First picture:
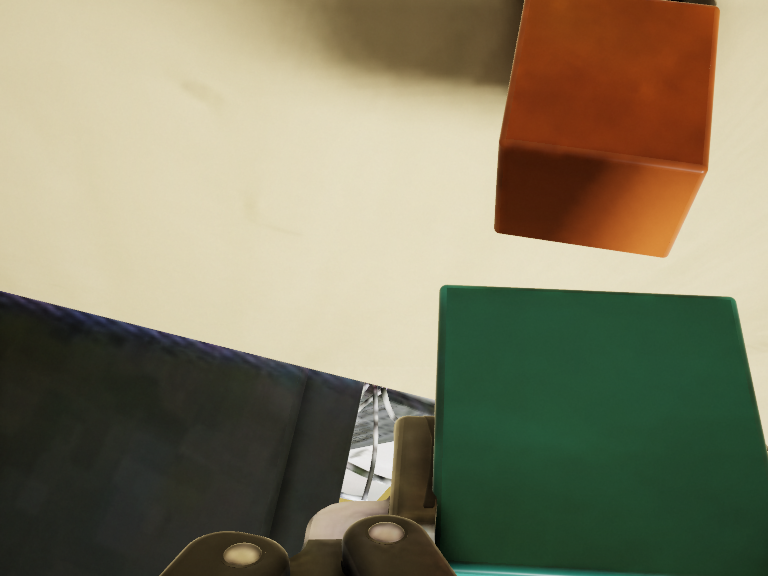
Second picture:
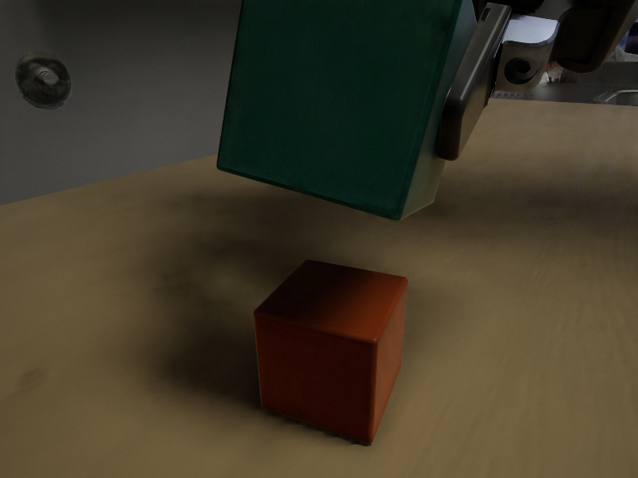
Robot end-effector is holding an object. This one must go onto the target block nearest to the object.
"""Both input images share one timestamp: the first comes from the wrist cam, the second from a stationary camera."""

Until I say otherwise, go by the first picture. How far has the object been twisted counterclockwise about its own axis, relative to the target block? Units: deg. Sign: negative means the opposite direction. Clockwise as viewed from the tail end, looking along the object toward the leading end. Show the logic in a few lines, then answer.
Across its leading end, its midline runs from [436, 356] to [701, 368]
Matched to the target block, that would run from [436, 357] to [702, 367]
So it's rolled about 1° clockwise
Answer: -1
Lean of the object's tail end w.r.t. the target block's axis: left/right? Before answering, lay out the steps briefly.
Leading end at [568, 362]
30 mm back along its center line: [576, 510]
If it were straight, that would be at [546, 518]
The difference has a component of 27.9 px right
At about 5.81 px/mm, that's 27.9 / 5.81 = 4.8 mm
Its tail end leans asin(4.8 / 30) = 9° that way, so its leading end points left
Answer: Right
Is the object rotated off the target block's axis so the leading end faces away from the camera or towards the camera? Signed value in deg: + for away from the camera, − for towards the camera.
+13
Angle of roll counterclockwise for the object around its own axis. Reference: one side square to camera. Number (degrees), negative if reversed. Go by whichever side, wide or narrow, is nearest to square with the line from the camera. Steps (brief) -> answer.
Across its leading end, its midline runs from [436, 356] to [701, 368]
Square to the camera, that would run from [437, 367] to [705, 357]
So it's rolled about 10° clockwise
Answer: -10
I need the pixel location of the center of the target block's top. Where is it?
[589, 206]
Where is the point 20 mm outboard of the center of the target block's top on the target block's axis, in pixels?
[577, 294]
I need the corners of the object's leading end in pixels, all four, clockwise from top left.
[439, 280], [739, 293], [671, 428], [433, 416]
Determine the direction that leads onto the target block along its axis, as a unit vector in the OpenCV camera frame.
[0.20, -0.91, 0.37]
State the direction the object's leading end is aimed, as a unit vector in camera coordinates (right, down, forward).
[0.07, -0.81, 0.59]
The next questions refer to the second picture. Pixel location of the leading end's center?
[335, 188]
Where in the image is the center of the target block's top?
[335, 292]
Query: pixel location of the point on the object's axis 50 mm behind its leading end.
[377, 3]
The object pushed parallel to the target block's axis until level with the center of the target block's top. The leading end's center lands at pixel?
[335, 291]
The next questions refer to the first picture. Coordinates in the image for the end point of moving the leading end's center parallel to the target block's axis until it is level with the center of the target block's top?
[589, 205]
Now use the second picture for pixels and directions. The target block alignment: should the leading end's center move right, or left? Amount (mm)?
Left, 0.1 mm
